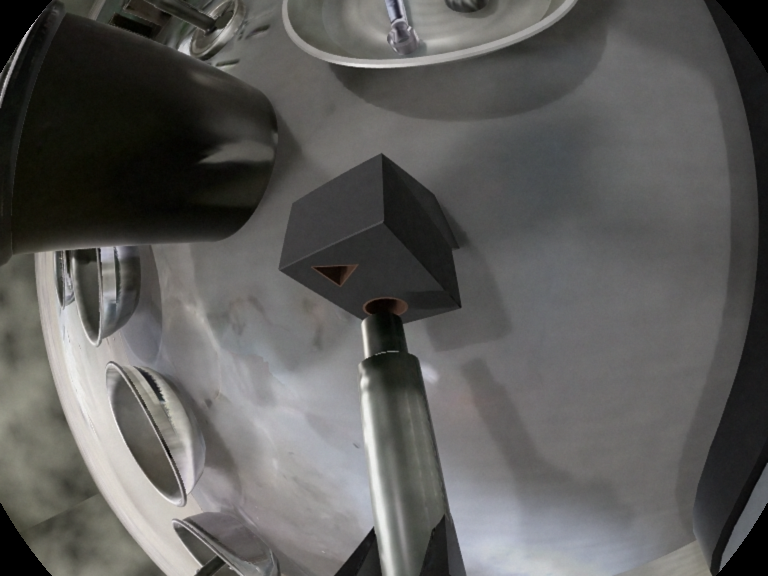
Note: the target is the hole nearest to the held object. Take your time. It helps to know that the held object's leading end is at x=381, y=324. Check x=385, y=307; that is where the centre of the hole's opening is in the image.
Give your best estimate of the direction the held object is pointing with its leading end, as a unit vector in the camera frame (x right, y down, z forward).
[-0.13, -0.74, 0.66]
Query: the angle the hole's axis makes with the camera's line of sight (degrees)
63.7 degrees
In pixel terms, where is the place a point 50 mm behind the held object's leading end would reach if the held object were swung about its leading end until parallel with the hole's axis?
x=385, y=454
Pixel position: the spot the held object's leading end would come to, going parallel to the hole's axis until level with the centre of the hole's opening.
x=381, y=302
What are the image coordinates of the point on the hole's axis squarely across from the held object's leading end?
x=386, y=329
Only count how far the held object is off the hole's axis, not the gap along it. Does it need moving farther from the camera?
Yes.
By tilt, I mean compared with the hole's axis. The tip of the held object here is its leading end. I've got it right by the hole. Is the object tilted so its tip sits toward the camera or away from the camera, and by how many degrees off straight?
Tip away from the camera, 11.4°
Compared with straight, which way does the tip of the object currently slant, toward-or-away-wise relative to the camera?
Away from the camera
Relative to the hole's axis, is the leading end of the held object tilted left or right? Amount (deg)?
Left, 6.0 degrees
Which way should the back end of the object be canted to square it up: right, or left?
It should be canted left.
